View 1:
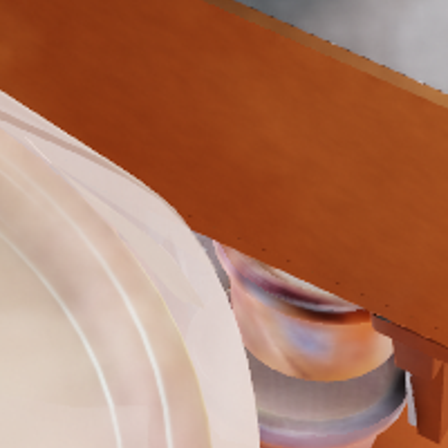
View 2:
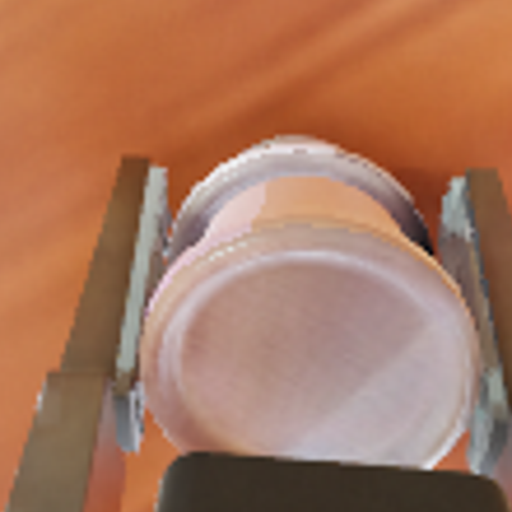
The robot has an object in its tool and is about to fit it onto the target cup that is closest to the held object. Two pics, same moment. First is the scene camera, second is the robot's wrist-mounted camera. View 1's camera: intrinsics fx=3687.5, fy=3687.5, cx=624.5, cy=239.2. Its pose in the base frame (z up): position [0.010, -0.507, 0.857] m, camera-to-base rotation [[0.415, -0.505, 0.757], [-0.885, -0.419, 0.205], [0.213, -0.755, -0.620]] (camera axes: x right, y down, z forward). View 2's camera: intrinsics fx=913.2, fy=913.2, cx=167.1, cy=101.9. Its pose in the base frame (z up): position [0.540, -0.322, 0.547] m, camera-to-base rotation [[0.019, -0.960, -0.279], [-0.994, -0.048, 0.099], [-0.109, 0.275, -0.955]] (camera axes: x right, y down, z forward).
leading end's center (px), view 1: [316, 323]
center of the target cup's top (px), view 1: [300, 352]
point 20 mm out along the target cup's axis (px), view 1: [318, 268]
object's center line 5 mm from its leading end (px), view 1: [319, 304]
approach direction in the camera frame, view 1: [-0.21, 0.75, 0.62]
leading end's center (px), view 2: [302, 265]
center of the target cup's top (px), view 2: [298, 281]
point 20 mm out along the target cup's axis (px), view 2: [303, 351]
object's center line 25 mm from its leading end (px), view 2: [306, 375]
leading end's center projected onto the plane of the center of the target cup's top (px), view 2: [301, 253]
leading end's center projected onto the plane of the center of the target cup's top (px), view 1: [313, 339]

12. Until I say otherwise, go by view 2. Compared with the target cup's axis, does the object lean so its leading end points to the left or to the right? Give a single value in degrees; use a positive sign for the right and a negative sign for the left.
1

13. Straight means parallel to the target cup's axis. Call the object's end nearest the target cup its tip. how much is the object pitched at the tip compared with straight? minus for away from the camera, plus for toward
+6°

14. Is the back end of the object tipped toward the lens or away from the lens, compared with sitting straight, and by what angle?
Away from the lens, 6°

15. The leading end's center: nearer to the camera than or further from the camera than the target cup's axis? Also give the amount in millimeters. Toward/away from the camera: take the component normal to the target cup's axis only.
nearer, 4.5 mm

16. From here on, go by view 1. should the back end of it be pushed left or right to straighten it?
right
